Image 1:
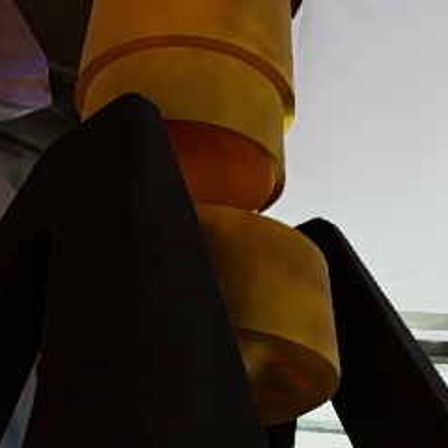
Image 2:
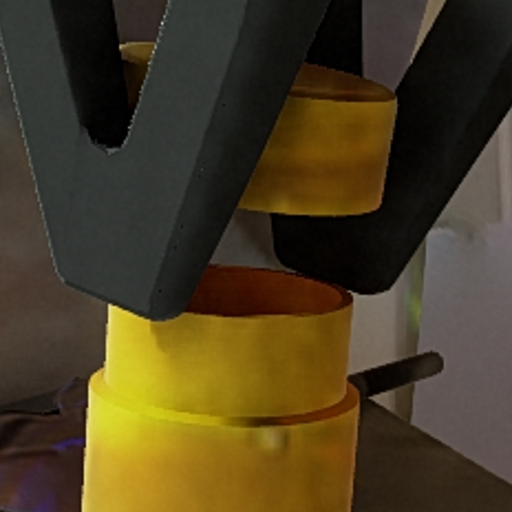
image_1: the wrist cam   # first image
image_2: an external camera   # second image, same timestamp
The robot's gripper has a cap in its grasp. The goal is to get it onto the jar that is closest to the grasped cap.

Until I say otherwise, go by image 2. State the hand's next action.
Tilt the cap's rear end 5° left, pivoting on its leading end. Move the cap 0.002 m to the far side. Then push it straight on.
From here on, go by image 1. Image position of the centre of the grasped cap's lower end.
(190,278)
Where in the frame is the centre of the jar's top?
(178,180)
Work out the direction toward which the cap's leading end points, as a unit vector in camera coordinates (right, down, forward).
[0.02, -0.73, 0.68]
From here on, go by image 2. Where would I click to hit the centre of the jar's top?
(233,289)
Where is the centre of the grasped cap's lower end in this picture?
(238,179)
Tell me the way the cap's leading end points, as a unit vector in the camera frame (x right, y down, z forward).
[-0.17, 0.97, 0.17]
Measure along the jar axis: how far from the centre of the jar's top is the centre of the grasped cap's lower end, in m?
0.012 m
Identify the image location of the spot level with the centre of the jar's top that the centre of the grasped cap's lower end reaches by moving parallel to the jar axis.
(230,293)
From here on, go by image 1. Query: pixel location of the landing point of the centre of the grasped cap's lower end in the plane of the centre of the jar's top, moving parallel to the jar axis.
(196,182)
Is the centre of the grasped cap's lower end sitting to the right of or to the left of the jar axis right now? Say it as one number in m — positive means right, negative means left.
0.002
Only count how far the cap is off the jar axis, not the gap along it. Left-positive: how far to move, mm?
2 mm
